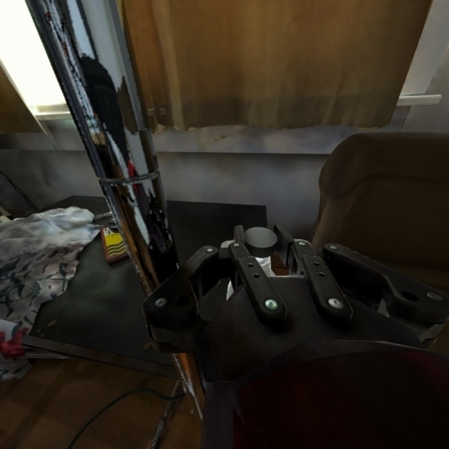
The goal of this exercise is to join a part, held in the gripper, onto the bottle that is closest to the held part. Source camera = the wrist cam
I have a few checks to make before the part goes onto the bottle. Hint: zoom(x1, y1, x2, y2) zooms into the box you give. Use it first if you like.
zoom(220, 220, 320, 320)
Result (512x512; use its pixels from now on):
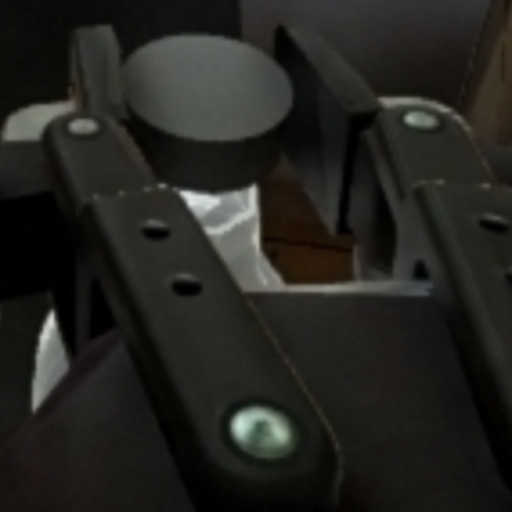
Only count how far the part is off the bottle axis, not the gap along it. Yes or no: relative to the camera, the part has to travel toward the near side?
Yes
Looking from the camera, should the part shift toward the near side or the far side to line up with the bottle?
Near side
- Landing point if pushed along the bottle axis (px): [195, 172]
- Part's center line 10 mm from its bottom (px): [203, 92]
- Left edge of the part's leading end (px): [117, 125]
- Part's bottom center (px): [198, 135]
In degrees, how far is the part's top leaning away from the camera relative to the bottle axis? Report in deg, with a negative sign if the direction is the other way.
-2
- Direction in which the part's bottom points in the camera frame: [0.02, 0.82, 0.56]
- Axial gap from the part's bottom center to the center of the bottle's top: 8.8 mm
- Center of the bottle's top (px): [192, 186]
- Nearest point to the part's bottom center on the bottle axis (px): [196, 149]
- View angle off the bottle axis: 48°
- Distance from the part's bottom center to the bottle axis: 4.1 mm
